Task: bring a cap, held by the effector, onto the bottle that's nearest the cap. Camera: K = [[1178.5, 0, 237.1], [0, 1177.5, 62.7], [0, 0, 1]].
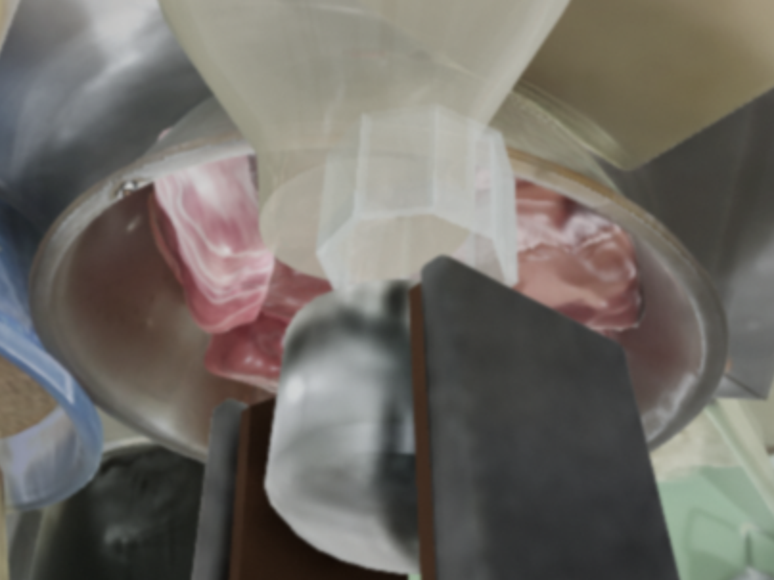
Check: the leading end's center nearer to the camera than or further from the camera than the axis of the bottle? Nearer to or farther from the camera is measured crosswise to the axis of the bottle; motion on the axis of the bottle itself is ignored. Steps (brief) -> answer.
Leading end at (408, 358), bottle at (416, 268)
Gap along the axis ≈ 10.1 mm
Pushed straight on, it lands at (411, 287)
Its miss has a component of 19.8 px further from the camera
Scale that way ≈ 4.79 px/mm
Offset = 19.8 / 4.79 = 4.1 mm
So: further
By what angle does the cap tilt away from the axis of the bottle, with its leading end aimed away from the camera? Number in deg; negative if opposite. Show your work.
If it were straight, the cap would be seen about 58° from end-on
It's seen about 56° from end-on
Its rear end leans 58 - 56 = 2° nearer to the camera, so its leading end points further from the camera
So: 2
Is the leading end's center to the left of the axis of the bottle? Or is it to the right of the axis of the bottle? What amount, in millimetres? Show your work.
Leading end at (408, 358), bottle at (416, 268)
Gap along the axis ≈ 10.1 mm
Pushed straight on, it lands at (411, 287)
Its miss has a component of 4.3 px to the left
Scale that way ≈ 8.19 px/mm
Offset = 4.3 / 8.19 = 0.5 mm
So: left, 0.5 mm
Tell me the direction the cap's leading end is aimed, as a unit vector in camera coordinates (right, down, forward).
[0.14, -0.66, 0.73]
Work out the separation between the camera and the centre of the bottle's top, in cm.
14.8 cm
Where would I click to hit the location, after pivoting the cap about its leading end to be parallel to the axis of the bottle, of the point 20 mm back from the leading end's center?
(401, 521)
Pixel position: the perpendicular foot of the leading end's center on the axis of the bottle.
(414, 339)
